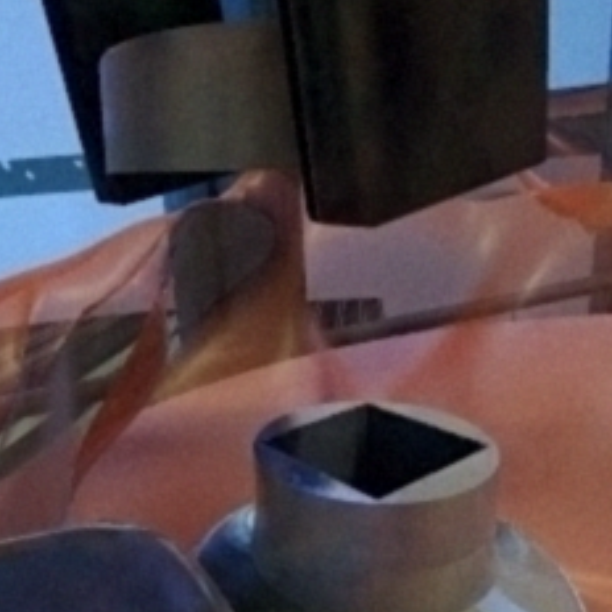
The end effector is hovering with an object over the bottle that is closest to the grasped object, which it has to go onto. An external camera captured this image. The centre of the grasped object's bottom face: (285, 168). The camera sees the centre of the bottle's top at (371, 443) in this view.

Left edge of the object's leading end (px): (116, 172)
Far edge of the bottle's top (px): (365, 400)
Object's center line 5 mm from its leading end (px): (286, 120)
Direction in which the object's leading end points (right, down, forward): [0.02, 0.95, 0.30]
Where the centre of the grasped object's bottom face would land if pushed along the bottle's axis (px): (293, 455)

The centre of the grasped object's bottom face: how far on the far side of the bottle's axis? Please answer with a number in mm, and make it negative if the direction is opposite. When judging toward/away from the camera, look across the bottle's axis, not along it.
-4.1

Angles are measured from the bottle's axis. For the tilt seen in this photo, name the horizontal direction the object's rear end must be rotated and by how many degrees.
Left, 2°

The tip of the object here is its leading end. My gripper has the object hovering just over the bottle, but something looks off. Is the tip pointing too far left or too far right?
Too far left.
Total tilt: 2°
